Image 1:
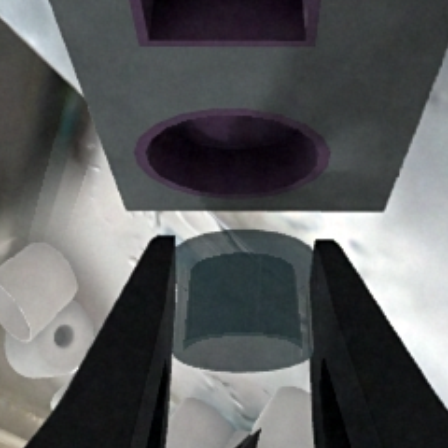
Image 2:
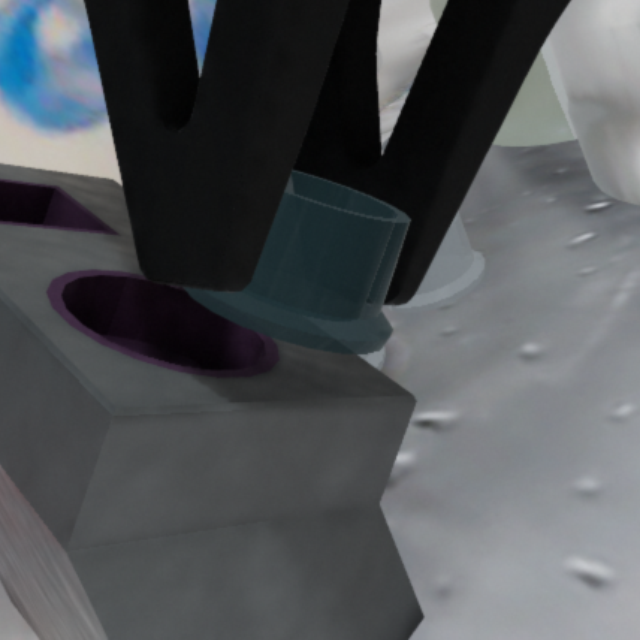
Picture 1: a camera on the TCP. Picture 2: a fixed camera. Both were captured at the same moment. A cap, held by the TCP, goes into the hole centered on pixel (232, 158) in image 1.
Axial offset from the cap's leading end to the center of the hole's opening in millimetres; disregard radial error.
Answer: 8.7 mm
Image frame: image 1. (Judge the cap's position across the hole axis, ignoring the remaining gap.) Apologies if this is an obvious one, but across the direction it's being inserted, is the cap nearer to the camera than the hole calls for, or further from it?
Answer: further
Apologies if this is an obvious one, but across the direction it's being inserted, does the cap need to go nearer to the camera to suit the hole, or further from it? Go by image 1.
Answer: nearer
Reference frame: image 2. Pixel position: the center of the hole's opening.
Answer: (165, 319)
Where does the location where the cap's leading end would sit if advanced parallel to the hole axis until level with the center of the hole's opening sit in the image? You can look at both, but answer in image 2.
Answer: (256, 387)
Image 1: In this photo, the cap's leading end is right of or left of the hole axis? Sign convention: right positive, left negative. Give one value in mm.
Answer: +1.8
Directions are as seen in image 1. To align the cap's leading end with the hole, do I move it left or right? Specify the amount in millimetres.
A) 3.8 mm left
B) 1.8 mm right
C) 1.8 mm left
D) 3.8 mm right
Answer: C
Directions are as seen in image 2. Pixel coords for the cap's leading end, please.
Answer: (283, 309)
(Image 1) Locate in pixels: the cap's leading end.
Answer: (243, 260)
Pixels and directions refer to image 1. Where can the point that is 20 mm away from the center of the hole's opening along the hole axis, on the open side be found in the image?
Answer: (228, 309)
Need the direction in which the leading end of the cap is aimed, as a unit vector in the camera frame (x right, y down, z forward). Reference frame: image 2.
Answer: [-0.31, 0.95, 0.01]
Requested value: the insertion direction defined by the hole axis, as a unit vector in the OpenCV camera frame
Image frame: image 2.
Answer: [-0.33, 0.94, 0.06]
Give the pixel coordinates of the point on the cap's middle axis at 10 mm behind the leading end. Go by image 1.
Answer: (243, 330)
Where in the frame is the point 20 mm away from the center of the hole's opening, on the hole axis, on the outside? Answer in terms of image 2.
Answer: (222, 155)
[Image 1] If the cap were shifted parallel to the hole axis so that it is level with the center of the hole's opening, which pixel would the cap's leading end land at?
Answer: (243, 204)
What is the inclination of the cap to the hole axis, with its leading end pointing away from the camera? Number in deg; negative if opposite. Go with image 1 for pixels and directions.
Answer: +3
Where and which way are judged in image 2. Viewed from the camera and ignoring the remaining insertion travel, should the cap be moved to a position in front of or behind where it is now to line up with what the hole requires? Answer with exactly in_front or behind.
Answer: behind
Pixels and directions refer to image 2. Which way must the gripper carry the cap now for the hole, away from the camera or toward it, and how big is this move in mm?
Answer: Away from the camera, 10.6 mm.
